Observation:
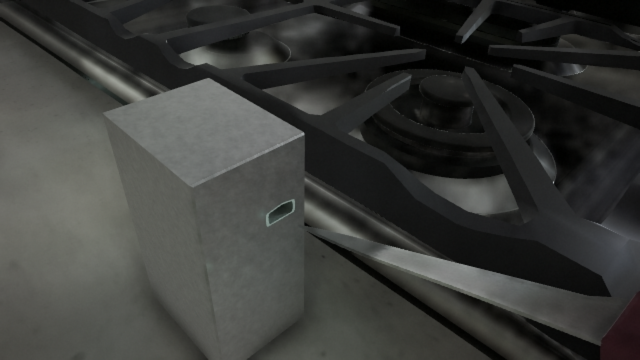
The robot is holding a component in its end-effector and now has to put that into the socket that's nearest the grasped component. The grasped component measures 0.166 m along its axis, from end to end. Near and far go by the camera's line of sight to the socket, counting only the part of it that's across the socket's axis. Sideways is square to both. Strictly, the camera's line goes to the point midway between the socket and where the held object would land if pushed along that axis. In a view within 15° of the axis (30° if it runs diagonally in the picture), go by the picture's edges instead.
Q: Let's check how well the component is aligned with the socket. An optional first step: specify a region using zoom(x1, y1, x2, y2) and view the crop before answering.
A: zoom(250, 170, 380, 300)
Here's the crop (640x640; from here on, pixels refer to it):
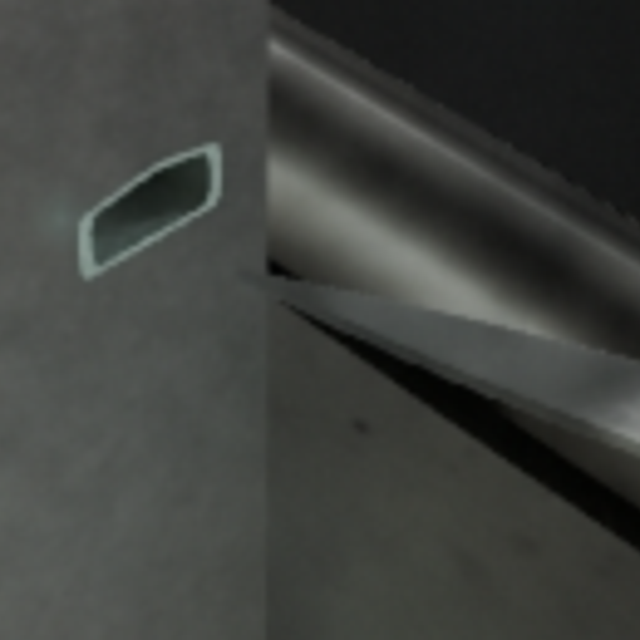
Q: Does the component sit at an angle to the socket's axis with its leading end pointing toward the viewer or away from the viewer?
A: Away
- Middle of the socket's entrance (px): (151, 204)
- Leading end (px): (237, 275)
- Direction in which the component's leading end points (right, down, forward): [-0.67, -0.12, 0.73]
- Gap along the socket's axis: 7.6 mm
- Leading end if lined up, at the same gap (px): (239, 269)
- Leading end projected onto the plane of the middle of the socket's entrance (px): (149, 209)
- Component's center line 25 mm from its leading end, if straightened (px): (569, 522)
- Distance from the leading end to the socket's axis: 0.3 mm
